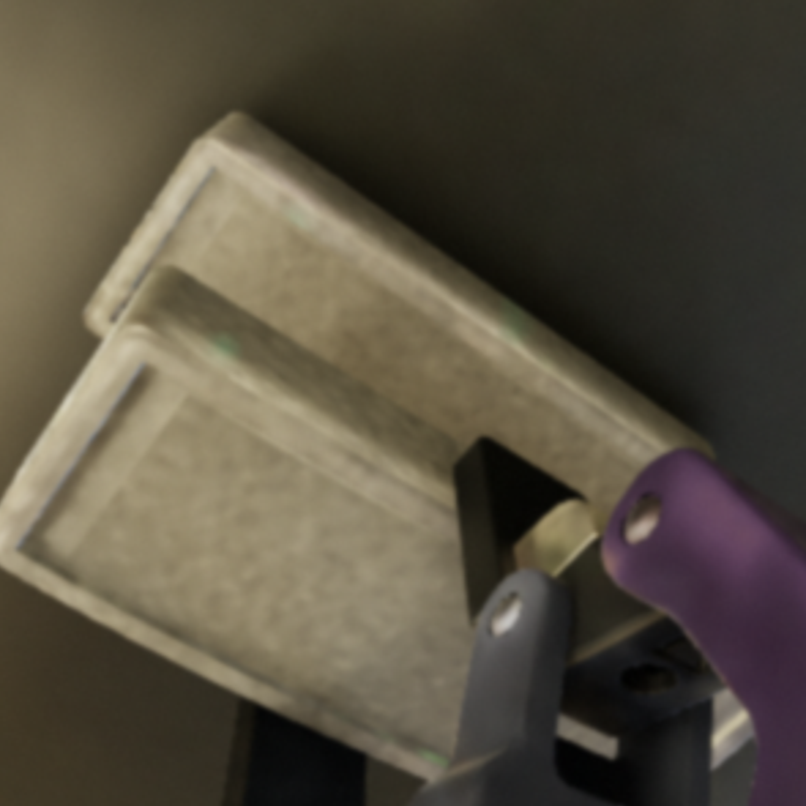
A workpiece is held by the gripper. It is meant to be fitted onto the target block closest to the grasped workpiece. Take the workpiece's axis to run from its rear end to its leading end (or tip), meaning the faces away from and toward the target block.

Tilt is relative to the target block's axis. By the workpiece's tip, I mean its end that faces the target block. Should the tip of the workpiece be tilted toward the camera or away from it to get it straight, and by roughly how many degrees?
Toward the camera, 1.9°

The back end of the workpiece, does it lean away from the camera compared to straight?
No

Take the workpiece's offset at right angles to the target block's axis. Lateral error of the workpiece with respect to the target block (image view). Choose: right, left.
Right

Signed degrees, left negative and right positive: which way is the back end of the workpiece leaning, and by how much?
+7.5°

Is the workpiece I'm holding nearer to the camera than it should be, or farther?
It's farther than it should be.

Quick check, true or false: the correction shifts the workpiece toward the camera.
True
